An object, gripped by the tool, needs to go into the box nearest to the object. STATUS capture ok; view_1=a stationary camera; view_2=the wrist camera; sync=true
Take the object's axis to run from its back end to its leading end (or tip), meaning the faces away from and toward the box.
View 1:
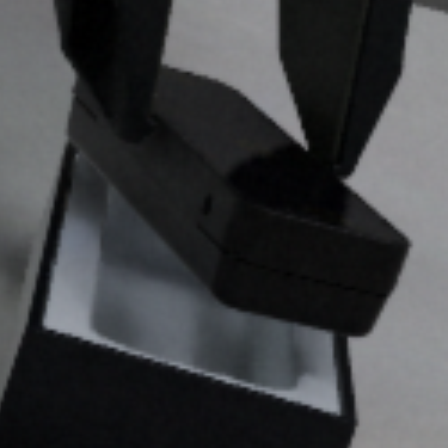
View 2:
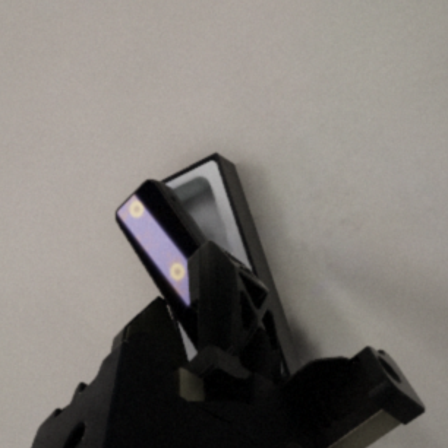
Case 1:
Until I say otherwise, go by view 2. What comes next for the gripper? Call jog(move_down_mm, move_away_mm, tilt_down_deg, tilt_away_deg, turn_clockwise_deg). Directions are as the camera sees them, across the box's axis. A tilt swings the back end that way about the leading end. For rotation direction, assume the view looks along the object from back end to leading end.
jog(0.5, 0.4, -3, 1, 18)
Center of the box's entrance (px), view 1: [199, 264]
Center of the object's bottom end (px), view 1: [206, 233]
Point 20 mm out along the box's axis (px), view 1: [240, 144]
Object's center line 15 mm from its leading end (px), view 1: [238, 141]
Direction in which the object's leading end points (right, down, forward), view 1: [-0.35, 0.92, 0.18]
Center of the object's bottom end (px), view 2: [201, 273]
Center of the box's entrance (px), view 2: [205, 275]
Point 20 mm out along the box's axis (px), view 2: [183, 274]
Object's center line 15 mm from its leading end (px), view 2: [184, 275]
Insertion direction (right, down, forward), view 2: [0.45, 0.09, 0.89]
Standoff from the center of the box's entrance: 5.2 mm
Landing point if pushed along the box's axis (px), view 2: [206, 273]
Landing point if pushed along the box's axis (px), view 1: [196, 264]
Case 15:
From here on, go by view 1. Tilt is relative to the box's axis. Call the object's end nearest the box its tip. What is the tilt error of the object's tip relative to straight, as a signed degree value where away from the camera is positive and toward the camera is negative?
-3.3°
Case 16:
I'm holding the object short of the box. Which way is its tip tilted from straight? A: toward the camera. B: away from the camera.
A
